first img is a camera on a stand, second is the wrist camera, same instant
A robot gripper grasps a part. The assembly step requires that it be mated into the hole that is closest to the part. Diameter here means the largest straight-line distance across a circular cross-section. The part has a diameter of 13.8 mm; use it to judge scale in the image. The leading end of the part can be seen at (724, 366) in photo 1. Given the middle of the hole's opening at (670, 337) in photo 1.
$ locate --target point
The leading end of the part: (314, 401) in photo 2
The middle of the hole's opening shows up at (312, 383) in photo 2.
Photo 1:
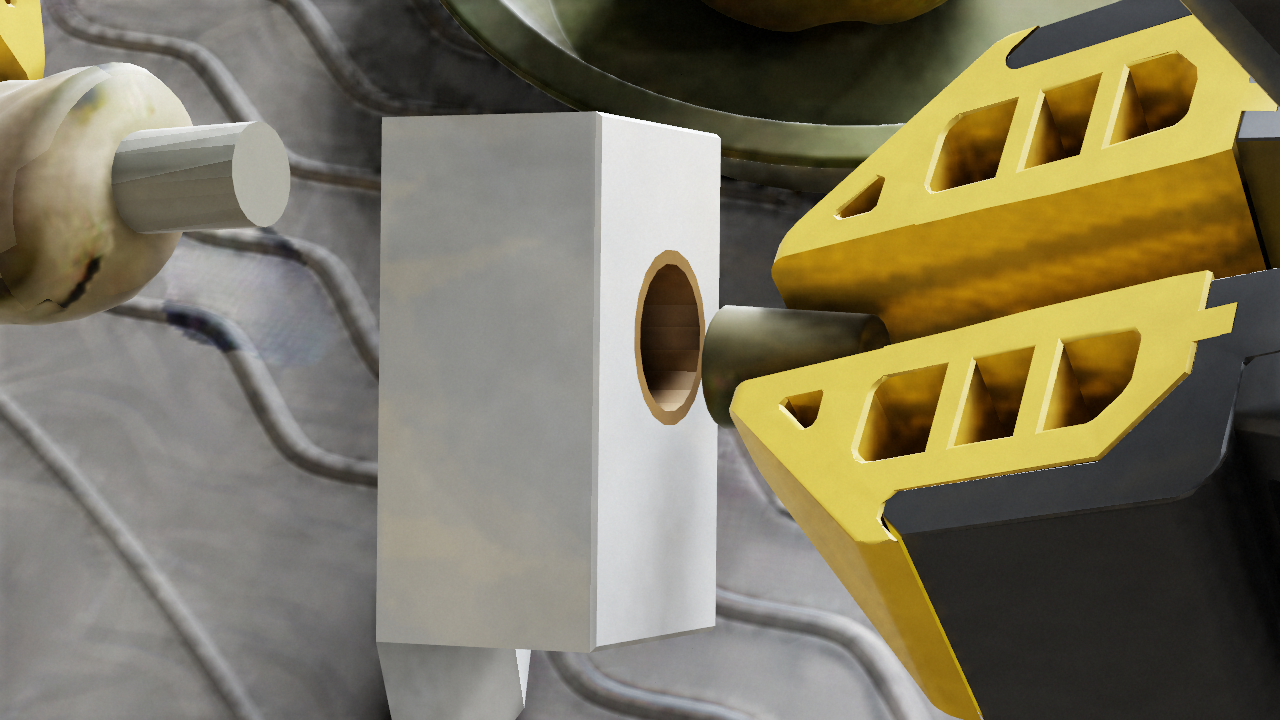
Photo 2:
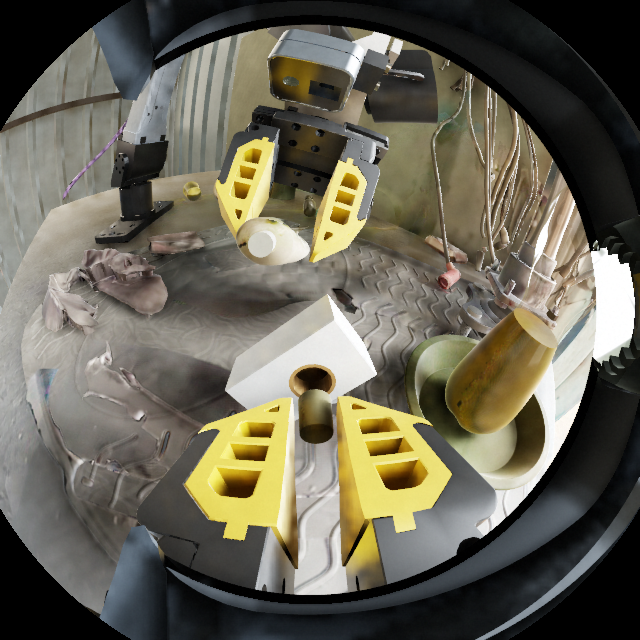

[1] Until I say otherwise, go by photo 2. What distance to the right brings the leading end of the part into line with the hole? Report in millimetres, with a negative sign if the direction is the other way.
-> -0.3
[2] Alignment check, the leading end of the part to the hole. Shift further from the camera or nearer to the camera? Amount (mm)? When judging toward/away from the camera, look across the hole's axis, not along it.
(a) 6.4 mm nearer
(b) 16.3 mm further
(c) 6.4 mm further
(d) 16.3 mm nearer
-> a
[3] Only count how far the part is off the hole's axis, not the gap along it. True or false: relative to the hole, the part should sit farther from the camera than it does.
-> False
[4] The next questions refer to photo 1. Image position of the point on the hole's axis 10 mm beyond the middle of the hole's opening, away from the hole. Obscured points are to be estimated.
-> (754, 338)
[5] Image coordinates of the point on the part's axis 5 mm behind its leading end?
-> (765, 367)
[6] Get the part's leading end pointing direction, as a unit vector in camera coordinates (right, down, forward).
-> [-0.91, -0.02, 0.42]
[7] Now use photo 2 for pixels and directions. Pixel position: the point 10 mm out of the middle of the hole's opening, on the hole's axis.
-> (313, 399)
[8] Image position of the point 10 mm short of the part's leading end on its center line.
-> (315, 418)
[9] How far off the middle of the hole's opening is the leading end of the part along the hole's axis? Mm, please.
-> 4.2 mm
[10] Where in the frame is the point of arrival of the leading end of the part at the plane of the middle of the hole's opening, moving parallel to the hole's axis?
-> (314, 394)
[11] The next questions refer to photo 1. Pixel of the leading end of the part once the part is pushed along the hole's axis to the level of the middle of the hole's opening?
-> (690, 366)
